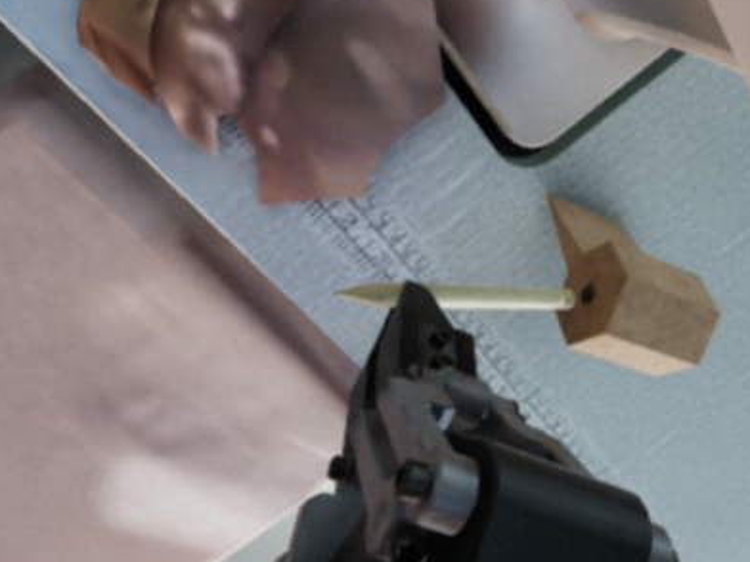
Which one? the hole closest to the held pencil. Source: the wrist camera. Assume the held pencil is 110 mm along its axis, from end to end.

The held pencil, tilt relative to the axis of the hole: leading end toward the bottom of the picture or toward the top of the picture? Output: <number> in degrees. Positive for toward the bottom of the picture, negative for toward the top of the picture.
-10

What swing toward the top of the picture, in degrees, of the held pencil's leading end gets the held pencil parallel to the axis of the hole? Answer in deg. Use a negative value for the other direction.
-10

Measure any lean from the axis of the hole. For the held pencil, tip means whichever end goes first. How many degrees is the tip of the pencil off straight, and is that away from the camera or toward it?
25°, away from the camera

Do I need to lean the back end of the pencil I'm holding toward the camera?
No.

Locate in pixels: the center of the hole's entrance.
(588, 293)

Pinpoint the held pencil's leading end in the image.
(567, 298)

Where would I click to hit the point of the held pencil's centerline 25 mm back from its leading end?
(527, 297)

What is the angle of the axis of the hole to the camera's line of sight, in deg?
56

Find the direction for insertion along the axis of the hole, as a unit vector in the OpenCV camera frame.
[0.88, 0.29, 0.37]

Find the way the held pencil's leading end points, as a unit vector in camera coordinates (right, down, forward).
[0.72, 0.02, 0.70]

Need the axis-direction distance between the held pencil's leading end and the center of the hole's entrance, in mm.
8.1

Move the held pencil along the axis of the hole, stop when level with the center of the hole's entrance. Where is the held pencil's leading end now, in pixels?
(584, 305)
